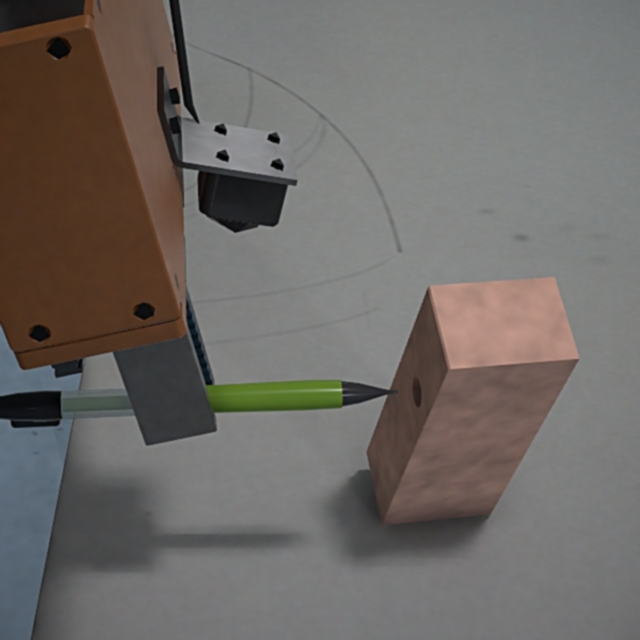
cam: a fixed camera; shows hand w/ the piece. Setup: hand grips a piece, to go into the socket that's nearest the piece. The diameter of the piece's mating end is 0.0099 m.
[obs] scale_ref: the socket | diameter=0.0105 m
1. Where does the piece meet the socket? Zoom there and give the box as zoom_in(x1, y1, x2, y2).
zoom_in(310, 290, 470, 450)
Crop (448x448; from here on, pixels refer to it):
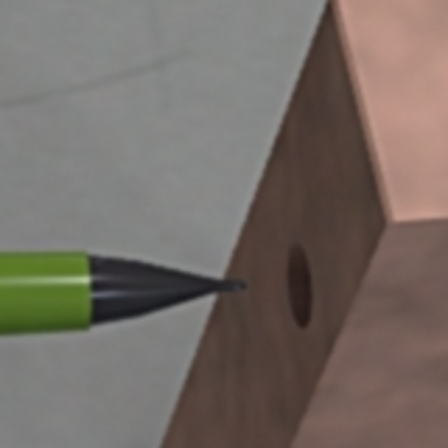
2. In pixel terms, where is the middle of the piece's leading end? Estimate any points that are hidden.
x=246, y=284
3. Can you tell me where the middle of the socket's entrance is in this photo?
x=299, y=285
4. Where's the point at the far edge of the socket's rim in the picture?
x=287, y=286
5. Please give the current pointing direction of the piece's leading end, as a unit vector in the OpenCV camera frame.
[1.00, -0.04, 0.09]
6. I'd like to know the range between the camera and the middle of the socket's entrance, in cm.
50.0 cm
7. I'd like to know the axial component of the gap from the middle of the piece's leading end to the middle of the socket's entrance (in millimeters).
8.5 mm
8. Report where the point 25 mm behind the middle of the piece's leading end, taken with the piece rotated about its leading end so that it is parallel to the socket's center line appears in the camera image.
x=40, y=302
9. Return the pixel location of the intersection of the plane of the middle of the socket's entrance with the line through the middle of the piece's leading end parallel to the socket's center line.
x=315, y=278
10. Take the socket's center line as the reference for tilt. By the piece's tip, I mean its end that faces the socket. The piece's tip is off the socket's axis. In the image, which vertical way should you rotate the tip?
Up
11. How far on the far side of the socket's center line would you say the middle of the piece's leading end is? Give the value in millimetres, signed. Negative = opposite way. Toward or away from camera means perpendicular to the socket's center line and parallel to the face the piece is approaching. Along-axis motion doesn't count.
-7.3
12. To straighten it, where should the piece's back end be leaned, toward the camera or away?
It should be leaned toward the camera.
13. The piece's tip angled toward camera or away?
toward
